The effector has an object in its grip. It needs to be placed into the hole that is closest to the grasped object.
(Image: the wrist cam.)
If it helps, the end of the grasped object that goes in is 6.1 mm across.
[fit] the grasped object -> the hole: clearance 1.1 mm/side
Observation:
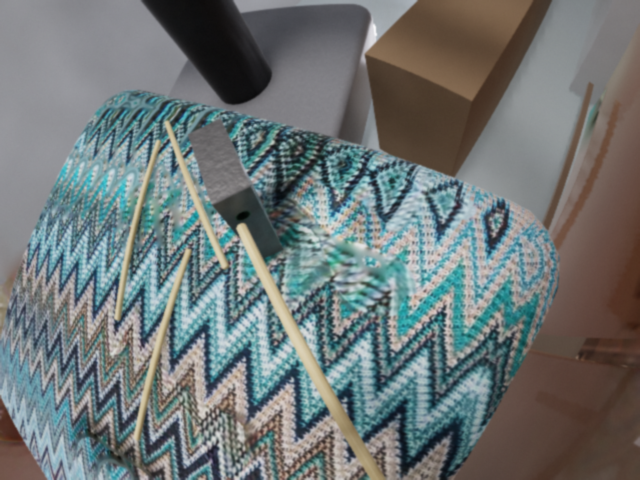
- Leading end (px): [240, 225]
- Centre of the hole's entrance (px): [243, 215]
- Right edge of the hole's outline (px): [249, 212]
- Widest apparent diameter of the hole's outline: 15 px
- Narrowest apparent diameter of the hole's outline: 7 px
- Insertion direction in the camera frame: [-0.44, -0.83, 0.34]
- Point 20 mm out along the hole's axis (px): [255, 245]

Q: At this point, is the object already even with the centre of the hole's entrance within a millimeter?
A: No
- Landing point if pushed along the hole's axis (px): [236, 216]

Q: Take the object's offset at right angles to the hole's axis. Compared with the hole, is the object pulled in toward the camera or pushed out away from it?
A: Pulled in

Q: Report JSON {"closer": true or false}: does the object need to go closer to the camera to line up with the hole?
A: {"closer": false}

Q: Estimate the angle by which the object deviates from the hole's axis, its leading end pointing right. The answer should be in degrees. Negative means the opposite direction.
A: -2

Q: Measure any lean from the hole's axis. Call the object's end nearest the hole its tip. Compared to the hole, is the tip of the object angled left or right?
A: Left.

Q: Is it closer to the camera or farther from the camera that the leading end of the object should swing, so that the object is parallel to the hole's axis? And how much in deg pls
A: Farther, 2°
